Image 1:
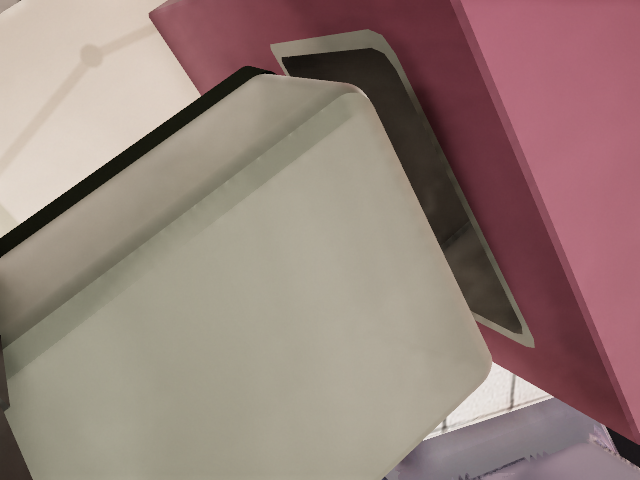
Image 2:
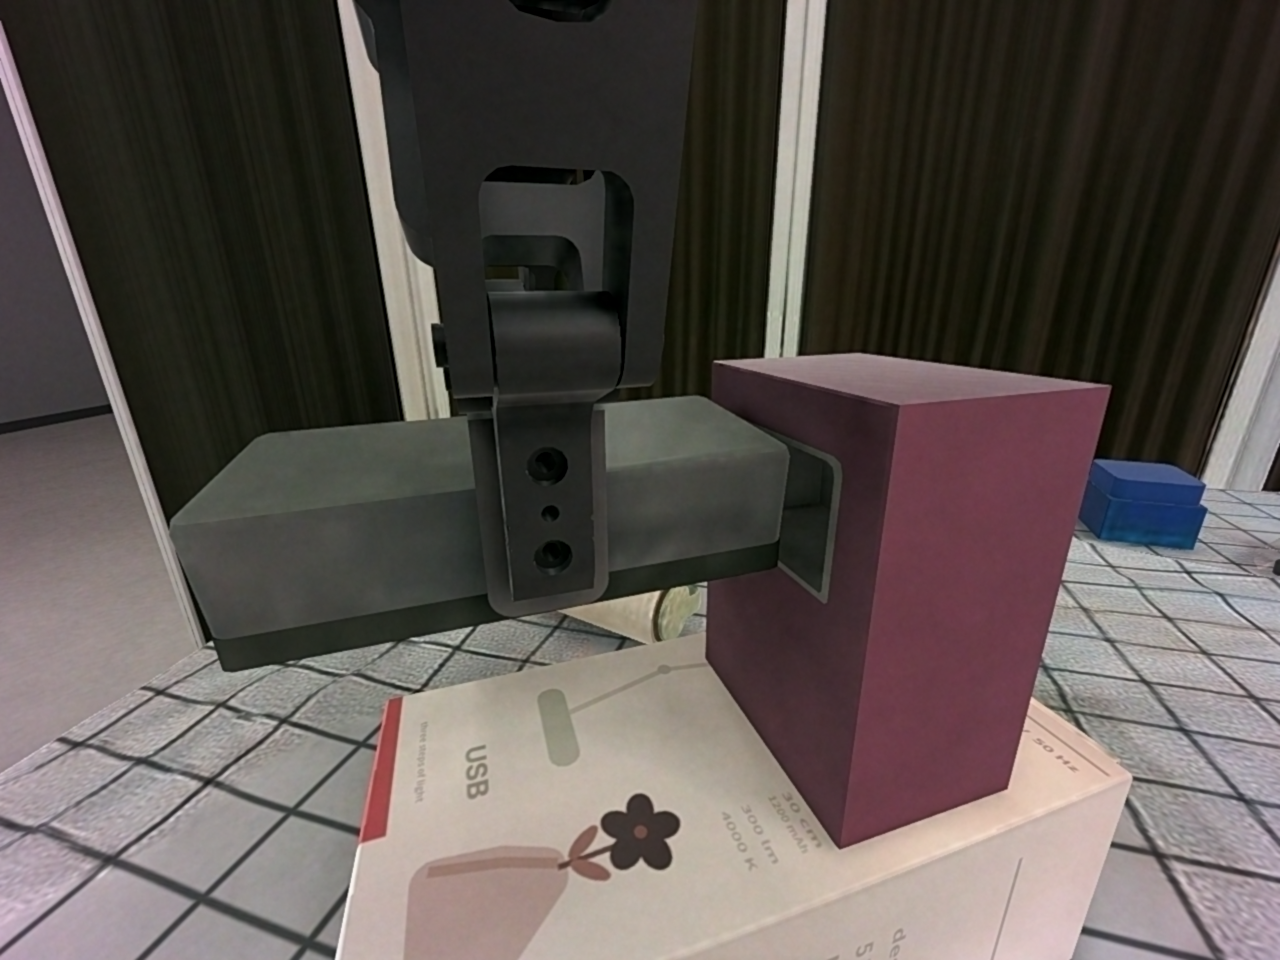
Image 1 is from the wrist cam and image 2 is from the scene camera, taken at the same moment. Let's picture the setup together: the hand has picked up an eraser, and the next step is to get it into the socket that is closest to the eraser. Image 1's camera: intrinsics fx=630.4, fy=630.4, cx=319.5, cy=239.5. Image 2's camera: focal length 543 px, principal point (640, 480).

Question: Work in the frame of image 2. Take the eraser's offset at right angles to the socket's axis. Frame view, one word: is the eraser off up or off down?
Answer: up
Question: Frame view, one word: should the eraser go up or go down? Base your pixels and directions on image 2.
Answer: down
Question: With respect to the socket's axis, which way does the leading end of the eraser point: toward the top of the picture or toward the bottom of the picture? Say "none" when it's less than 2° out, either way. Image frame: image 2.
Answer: none
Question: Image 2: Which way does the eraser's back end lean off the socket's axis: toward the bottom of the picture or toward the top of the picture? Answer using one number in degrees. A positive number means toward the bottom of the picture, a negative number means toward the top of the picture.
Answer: 0.7
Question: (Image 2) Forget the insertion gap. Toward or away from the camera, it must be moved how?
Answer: Toward the camera
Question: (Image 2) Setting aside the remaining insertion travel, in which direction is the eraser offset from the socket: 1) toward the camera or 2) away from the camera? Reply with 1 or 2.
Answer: 2
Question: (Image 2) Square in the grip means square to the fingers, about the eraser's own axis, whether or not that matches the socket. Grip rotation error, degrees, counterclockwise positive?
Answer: -1.9°
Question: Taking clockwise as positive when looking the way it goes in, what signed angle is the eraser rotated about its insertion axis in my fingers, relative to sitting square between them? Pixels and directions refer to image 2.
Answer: 1.9°
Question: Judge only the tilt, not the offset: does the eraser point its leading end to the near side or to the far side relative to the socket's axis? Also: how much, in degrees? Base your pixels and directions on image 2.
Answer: 0.5° to the near side
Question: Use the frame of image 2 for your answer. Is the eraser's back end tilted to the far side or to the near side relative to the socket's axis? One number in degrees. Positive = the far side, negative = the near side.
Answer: 0.5
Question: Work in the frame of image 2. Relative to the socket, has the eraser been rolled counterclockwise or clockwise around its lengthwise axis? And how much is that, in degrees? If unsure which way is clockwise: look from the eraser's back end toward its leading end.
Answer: 4.5° clockwise
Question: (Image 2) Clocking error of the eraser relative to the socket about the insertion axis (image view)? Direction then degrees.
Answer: CW 4.5 deg
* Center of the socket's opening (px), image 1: (400, 193)
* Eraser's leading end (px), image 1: (378, 212)
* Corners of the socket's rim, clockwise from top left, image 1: (277, 54), (385, 47), (528, 339), (409, 281)
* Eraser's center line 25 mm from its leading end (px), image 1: (238, 327)
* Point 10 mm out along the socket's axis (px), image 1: (352, 234)
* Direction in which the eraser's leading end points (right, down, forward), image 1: [0.76, -0.62, 0.22]
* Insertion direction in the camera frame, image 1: [0.75, -0.62, 0.23]
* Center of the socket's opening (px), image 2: (769, 496)
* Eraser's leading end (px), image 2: (739, 472)
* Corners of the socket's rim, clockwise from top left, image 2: (728, 418), (835, 464), (822, 595), (724, 517)
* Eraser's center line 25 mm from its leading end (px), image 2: (646, 484)
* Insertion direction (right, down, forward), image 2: [0.95, -0.11, 0.28]
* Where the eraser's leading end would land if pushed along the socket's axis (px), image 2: (763, 469)
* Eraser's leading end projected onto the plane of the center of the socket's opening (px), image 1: (414, 182)
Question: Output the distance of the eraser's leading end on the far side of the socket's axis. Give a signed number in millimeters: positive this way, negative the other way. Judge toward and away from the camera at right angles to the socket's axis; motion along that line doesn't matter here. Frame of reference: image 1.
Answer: -7.1
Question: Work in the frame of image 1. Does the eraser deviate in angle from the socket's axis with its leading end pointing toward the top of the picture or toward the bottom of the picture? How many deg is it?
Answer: 0.6° down
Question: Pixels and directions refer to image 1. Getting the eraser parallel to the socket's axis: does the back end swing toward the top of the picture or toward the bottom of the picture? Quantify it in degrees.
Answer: 0.6° down
